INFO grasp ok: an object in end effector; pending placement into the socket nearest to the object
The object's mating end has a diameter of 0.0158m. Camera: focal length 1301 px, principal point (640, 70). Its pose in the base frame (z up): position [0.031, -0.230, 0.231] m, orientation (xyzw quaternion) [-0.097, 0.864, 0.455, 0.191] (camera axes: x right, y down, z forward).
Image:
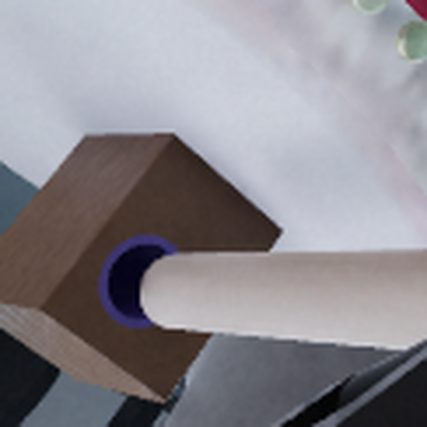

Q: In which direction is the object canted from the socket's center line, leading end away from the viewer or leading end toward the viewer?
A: Away
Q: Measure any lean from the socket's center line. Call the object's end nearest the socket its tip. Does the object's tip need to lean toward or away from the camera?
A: It needs to lean toward the camera.
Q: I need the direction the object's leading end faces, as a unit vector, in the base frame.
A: [0.73, 0.68, -0.03]
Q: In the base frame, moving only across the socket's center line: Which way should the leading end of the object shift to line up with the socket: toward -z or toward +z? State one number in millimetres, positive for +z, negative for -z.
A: -2
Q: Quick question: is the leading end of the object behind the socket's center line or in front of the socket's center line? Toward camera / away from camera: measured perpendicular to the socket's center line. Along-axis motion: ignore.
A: In front
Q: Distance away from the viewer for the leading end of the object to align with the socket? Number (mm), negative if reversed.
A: 2
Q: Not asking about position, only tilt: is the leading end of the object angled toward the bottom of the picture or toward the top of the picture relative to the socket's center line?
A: Down
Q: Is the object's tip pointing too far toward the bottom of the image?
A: Yes
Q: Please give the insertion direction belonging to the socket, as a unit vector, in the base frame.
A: [0.82, 0.57, 0.00]
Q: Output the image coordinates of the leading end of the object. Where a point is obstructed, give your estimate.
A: (173, 290)
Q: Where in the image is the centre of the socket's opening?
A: (143, 281)
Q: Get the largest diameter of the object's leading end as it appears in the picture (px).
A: 73
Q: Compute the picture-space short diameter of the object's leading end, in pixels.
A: 67
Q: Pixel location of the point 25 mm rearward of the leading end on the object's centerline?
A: (219, 292)
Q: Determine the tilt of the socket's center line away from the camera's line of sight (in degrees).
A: 28
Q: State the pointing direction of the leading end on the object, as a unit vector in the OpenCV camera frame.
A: [-0.65, 0.11, 0.75]
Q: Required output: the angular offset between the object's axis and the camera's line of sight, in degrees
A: 21
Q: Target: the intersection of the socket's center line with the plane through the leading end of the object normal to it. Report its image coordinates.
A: (184, 286)
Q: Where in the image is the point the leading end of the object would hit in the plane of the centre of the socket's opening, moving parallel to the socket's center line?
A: (132, 285)
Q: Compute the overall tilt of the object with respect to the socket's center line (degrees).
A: 8
